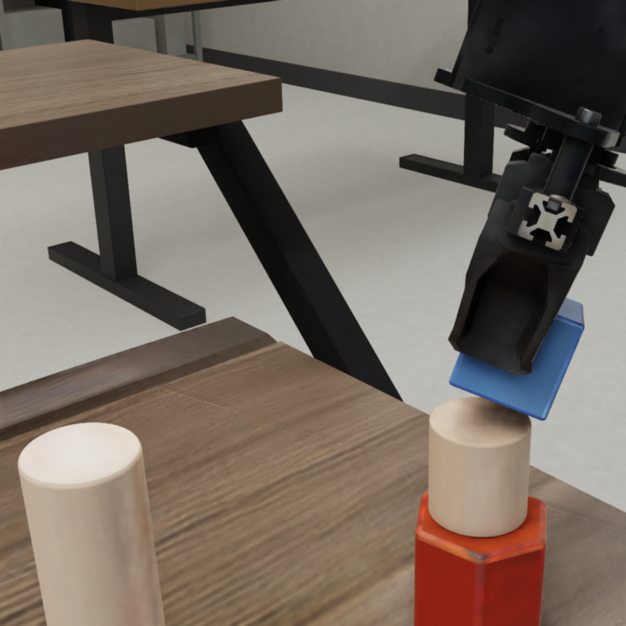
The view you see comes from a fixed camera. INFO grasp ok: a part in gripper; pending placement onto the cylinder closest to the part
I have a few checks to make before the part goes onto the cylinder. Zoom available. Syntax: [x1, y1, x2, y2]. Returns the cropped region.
[386, 300, 626, 540]
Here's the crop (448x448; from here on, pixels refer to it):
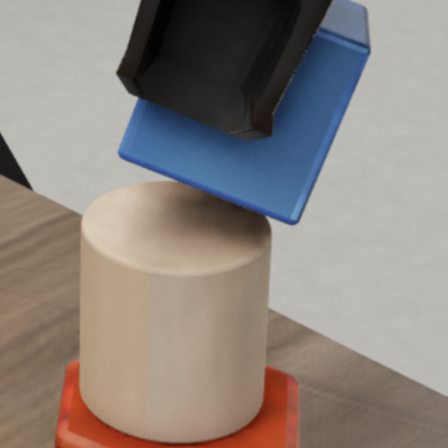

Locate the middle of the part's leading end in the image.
(211, 165)

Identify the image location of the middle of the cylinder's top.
(175, 223)

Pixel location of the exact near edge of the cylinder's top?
(173, 271)

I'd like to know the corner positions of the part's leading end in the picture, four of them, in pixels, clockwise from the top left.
(134, 107), (300, 172), (297, 230), (114, 158)

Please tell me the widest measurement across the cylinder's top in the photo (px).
191 px

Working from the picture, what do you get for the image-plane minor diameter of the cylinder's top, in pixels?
91 px

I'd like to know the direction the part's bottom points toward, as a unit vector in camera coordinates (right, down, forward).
[-0.31, 0.91, 0.28]

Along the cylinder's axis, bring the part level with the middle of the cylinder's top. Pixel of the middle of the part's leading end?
(209, 213)

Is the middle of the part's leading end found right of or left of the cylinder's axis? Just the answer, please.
Right

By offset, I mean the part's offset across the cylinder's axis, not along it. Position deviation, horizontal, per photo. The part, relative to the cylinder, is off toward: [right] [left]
Right

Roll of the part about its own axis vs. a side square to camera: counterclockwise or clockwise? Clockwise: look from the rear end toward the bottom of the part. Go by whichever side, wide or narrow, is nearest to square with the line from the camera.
Counterclockwise

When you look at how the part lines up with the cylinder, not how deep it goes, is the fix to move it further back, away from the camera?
No

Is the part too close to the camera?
No.

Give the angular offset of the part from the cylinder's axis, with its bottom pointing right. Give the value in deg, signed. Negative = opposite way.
-18

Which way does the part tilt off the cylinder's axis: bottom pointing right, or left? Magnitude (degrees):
Left, 18°

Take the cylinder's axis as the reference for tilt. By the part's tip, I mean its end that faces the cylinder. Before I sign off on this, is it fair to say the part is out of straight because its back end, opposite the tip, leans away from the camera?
Yes

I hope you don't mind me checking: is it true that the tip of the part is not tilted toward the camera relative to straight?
No
